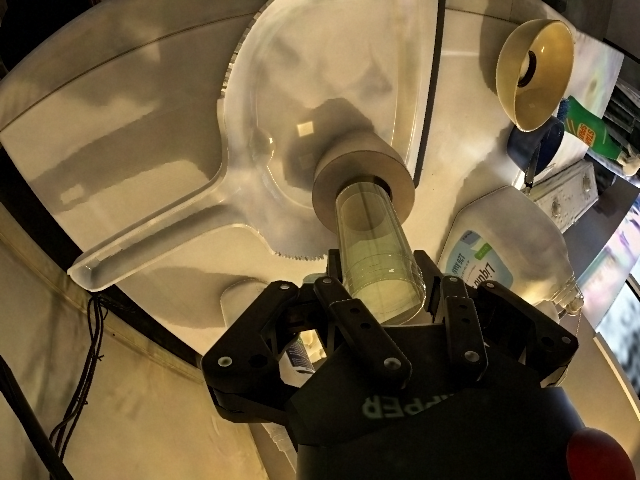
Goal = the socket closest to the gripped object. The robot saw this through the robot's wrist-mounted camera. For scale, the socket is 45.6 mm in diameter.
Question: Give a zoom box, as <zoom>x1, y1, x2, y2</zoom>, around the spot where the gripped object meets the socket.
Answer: <zoom>260, 140, 480, 360</zoom>
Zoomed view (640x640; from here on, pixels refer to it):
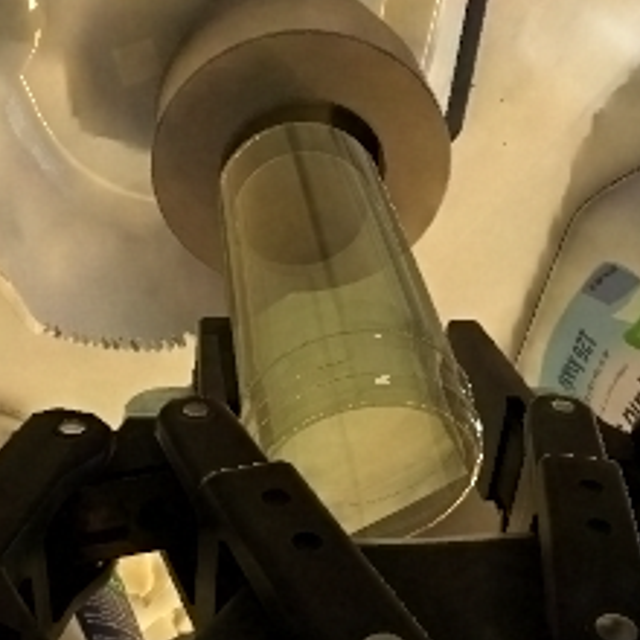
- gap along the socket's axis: 3.8 mm
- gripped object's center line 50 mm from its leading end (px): (326, 305)
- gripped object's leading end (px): (298, 193)
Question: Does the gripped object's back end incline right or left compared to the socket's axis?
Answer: right
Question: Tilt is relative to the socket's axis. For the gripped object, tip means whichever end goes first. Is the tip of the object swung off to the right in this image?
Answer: No.
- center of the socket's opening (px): (303, 173)
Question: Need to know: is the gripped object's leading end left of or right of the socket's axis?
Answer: left
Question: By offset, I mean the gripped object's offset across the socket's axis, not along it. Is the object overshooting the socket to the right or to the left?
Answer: left
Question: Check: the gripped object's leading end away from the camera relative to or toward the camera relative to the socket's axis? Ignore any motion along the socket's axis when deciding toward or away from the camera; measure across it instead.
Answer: away
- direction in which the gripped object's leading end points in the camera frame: [0.00, -0.59, 0.81]
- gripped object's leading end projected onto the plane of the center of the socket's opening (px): (297, 186)
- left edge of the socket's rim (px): (220, 184)
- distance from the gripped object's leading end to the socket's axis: 4.1 mm
